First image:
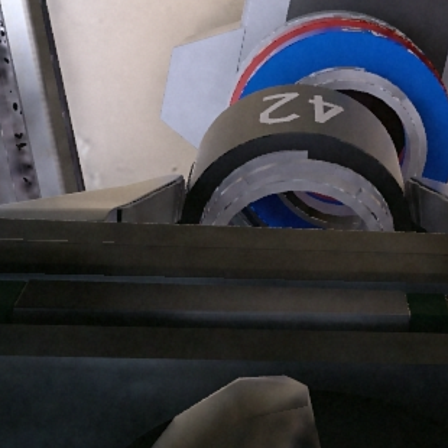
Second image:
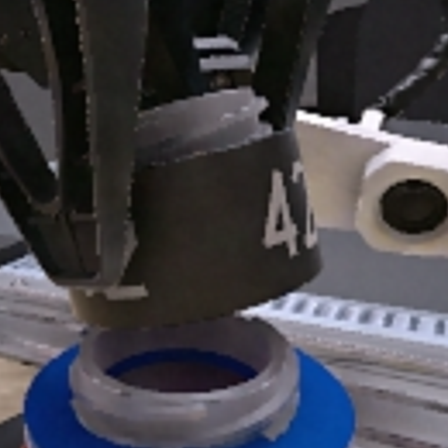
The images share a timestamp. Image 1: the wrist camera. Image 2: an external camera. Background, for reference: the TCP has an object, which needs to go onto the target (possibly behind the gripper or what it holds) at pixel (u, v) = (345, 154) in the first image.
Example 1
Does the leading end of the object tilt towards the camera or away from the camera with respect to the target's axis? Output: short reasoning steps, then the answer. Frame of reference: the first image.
Leading end at (297, 177)
20 mm back along its center line: (297, 221)
If it were straight, that would be at (296, 202)
The difference has a component of 19.0 px away from the camera
At about 4.3 px/mm, that's 19.0 / 4.3 = 4.4 mm
Its rear end leans asin(4.4 / 20) = 13° that way, so its leading end points towards the camera
=> towards
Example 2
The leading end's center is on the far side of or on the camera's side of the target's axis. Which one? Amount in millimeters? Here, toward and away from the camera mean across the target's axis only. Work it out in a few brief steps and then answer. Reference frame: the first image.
The first image: leading end at (297, 177), target at (345, 154)
The second image: leading end at (192, 285), target at (178, 345)
Let g be the gap along the axis, d the offset away from the first image's camera, and s the offset to the right in the first image
s ≈ -12.3 mm
In the first image it looks 3.5 mm out along the axis: 0.26 g + 0.96 d + 0.11 s = 3.5
In the second image it looks 12.0 mm out along the axis: 0.89 g + 0.22 d - 0.39 s = 12.0
Solving: g = 7.3 mm, d = 3.1 mm
=> far side, 3.1 mm
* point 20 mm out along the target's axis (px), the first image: (349, 176)
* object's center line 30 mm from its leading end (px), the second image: (159, 140)
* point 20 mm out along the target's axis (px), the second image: (175, 242)
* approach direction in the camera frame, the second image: [0.07, 0.97, 0.25]
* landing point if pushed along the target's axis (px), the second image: (193, 318)
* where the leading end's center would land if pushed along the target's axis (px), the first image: (297, 169)
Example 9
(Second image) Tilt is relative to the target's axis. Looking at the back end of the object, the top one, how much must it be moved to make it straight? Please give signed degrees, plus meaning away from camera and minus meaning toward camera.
-7°
